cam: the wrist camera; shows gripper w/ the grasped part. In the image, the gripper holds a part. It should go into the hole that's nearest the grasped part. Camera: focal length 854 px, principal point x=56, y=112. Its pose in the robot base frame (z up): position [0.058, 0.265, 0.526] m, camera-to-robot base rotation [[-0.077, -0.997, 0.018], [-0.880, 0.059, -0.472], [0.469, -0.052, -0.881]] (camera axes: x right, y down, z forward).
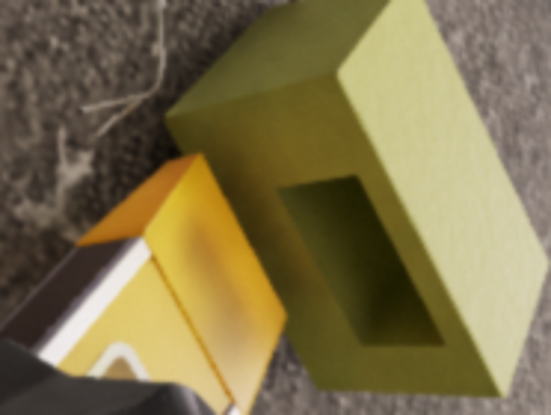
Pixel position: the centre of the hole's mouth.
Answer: x=359, y=266
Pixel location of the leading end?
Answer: x=229, y=237
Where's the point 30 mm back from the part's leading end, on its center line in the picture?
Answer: x=158, y=331
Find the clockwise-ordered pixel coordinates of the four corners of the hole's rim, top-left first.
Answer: x=274, y=188, x=356, y=174, x=446, y=346, x=361, y=346
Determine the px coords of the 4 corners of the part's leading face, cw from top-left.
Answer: x=169, y=159, x=201, y=151, x=288, y=315, x=254, y=318
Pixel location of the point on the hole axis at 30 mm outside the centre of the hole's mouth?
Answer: x=300, y=373
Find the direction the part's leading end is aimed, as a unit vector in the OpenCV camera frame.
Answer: [0.56, -0.45, 0.69]
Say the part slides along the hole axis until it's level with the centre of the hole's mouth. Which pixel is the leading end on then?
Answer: x=248, y=211
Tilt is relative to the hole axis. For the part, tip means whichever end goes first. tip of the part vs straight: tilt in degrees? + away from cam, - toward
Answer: +4°
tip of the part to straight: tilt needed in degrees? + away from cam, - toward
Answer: -4°
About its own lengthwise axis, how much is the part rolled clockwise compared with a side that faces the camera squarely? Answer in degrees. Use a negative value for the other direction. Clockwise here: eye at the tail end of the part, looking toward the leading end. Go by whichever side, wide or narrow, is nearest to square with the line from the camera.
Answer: 34
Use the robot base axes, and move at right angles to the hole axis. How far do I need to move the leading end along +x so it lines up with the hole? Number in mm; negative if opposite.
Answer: -11
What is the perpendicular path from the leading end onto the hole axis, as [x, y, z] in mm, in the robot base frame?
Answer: [-11.3, -12.1, 17.4]
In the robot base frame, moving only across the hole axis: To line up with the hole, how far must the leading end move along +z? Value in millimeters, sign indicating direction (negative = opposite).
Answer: 17
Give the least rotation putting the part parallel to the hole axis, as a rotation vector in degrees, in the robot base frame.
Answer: [-2, -2, 3]
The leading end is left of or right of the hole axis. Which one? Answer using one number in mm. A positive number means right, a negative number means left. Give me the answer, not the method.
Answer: -24
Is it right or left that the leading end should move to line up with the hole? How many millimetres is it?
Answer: Right, 24 mm
